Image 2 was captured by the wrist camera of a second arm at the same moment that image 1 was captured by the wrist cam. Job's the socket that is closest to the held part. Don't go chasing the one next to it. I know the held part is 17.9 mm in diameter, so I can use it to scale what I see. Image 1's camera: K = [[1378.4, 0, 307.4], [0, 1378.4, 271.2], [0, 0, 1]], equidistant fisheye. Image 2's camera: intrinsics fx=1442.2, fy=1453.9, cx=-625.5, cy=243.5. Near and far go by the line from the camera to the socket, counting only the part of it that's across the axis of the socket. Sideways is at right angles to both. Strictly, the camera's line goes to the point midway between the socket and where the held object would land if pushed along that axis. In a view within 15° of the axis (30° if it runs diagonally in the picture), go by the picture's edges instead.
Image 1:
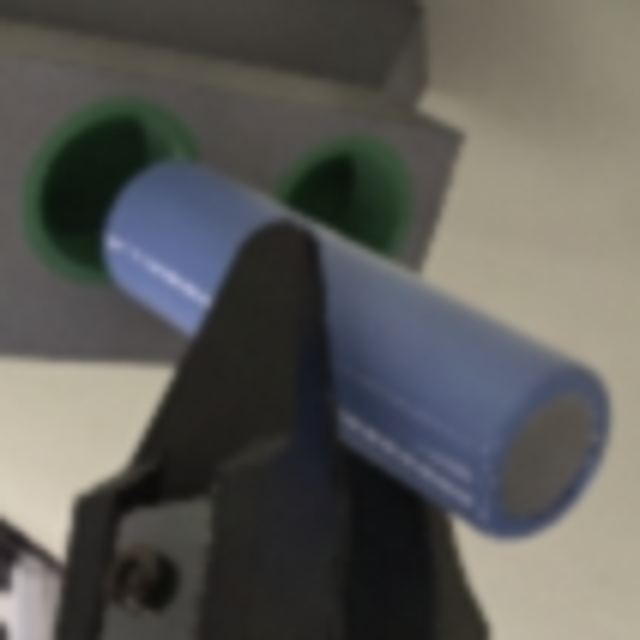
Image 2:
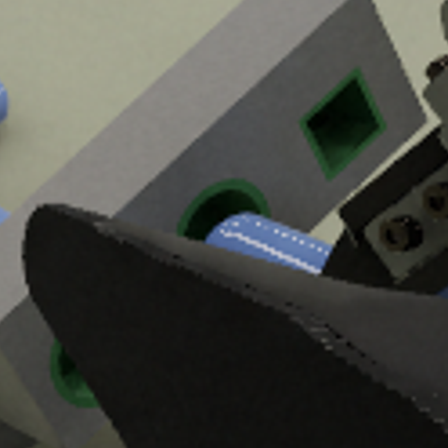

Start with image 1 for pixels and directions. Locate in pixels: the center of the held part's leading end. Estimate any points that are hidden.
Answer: [163, 228]

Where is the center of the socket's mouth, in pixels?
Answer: [114, 194]

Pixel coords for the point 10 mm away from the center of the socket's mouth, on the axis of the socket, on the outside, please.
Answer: [148, 222]

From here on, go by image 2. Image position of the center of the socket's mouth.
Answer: [222, 237]

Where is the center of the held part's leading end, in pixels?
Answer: [231, 253]

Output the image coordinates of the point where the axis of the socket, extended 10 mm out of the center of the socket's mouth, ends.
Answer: [262, 249]

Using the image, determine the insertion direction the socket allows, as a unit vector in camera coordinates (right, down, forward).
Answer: [-0.27, -0.24, 0.93]

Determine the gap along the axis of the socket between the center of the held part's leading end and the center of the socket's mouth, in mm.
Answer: 7

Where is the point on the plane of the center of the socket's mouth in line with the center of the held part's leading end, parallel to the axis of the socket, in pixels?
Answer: [204, 245]

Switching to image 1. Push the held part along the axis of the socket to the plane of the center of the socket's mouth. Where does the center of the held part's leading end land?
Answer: [140, 209]

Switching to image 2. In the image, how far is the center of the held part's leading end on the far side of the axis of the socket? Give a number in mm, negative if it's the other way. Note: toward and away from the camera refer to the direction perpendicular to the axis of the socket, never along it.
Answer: -4

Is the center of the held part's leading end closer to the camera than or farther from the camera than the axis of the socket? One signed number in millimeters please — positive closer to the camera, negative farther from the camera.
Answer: 4
